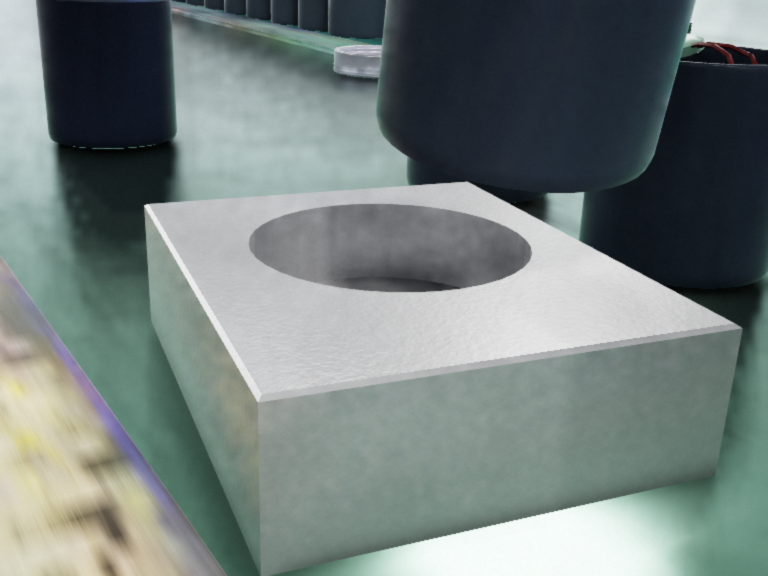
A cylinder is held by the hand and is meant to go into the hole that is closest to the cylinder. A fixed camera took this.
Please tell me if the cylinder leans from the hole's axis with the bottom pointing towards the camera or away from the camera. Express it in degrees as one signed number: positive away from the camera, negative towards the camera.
10
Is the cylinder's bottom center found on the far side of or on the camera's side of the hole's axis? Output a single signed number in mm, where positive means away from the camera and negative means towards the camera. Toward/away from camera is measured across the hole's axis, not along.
3.3
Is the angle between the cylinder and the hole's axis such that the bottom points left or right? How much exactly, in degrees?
5° left
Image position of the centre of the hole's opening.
(390, 241)
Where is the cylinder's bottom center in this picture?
(511, 136)
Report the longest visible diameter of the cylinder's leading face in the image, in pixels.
276
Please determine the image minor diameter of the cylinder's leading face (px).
99
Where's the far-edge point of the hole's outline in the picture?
(399, 204)
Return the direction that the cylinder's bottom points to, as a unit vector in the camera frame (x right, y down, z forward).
[-0.10, 0.85, 0.52]
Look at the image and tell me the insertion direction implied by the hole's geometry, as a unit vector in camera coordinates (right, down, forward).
[-0.03, 0.93, 0.35]
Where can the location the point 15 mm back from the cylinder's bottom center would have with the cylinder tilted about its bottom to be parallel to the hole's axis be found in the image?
(517, 69)
